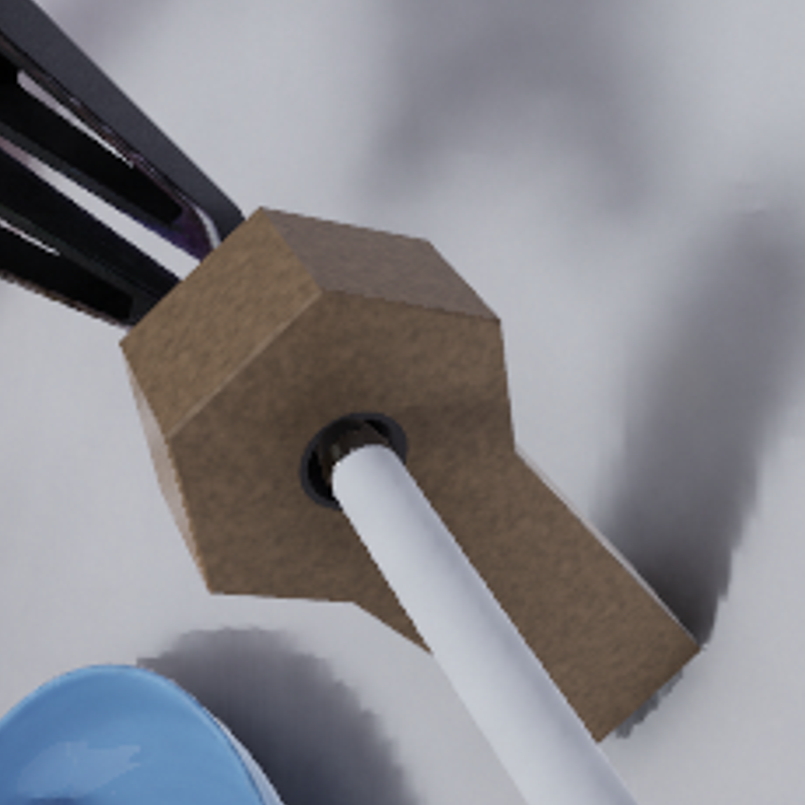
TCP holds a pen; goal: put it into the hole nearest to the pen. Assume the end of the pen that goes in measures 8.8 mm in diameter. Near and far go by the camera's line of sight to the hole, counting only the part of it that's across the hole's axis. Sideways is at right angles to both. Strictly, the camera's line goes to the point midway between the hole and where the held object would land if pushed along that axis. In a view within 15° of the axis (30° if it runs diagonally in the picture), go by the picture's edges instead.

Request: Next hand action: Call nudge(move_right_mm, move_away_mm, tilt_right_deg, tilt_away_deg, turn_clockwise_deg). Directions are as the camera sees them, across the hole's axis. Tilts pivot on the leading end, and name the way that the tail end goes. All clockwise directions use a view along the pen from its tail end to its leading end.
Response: nudge(-0.3, 7.8, 1, -1, 0)
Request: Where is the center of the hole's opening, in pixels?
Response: (354, 461)
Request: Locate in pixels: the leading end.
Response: (339, 434)
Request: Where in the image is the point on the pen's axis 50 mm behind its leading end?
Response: (518, 707)
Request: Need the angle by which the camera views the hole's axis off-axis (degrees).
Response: 40°
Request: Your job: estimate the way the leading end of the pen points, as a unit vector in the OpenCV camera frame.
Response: [-0.43, -0.49, 0.75]
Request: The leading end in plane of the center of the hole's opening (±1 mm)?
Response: No
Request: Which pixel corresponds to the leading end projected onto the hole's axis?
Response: (363, 475)
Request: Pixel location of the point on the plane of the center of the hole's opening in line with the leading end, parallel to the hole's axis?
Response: (329, 419)
